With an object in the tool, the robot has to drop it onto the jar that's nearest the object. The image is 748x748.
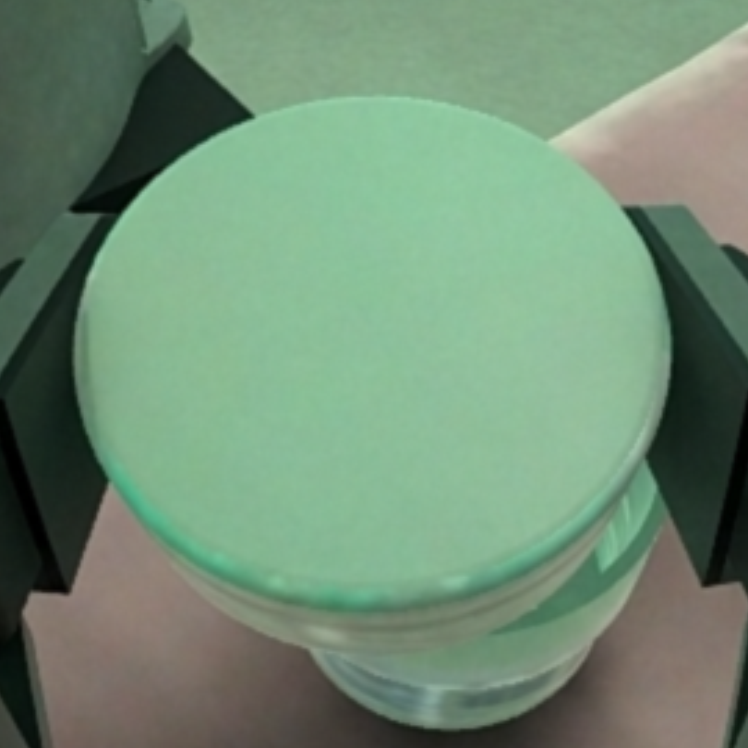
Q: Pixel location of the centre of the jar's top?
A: x=459, y=431
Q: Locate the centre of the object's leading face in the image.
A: x=375, y=404
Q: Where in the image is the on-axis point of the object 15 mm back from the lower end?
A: x=370, y=331
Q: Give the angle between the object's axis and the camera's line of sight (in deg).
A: 27
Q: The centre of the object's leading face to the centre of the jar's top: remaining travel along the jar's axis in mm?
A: 7.6 mm
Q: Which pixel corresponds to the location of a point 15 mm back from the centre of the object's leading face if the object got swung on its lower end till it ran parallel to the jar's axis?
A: x=371, y=311
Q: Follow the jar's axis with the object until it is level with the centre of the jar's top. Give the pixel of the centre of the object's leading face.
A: x=377, y=443
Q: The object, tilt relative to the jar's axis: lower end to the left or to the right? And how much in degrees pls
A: 0°
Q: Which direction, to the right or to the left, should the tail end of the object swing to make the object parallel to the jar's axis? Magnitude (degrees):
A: 0°
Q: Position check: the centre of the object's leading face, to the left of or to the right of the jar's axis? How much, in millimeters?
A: 9.4 mm left
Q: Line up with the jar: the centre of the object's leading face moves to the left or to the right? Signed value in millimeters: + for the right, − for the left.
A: +9.4
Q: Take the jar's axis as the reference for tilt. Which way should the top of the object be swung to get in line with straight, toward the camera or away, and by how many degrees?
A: Away from the camera, 9°
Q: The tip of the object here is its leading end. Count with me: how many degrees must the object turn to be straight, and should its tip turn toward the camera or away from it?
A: 9 degrees, toward the camera.
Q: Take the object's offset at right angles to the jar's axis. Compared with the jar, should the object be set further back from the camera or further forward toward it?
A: Further back
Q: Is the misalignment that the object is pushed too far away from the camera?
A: No
